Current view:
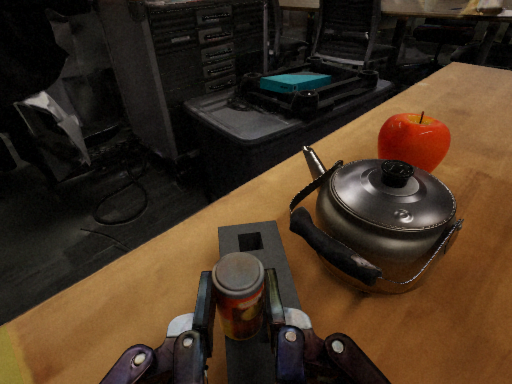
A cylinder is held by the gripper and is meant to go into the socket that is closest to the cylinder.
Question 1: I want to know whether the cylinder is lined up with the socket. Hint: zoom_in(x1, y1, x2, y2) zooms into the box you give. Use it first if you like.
zoom_in(160, 240, 300, 380)
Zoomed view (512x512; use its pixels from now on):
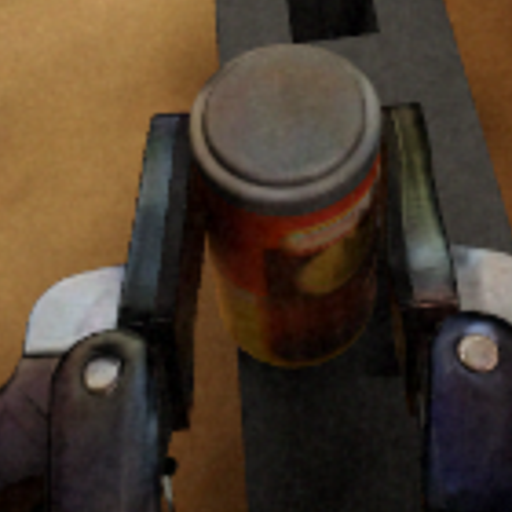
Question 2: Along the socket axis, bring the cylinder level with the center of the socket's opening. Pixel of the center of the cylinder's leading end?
[299, 306]
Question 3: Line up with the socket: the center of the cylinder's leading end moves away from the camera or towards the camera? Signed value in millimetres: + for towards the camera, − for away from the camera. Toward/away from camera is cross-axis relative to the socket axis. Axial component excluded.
-1
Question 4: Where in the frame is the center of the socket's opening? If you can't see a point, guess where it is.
[383, 297]
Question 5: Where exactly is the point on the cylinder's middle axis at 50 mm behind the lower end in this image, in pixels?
[285, 112]
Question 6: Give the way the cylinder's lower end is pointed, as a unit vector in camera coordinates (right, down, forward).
[0.00, 0.78, 0.63]
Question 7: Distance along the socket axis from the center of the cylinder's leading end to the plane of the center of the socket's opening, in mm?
5 mm
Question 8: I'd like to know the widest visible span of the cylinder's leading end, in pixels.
159 px
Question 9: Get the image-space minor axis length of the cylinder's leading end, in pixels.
150 px
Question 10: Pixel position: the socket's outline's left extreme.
[303, 302]
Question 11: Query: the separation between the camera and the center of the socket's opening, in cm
20.2 cm
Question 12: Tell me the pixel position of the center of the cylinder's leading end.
[297, 289]
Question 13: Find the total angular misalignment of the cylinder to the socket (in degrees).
2°
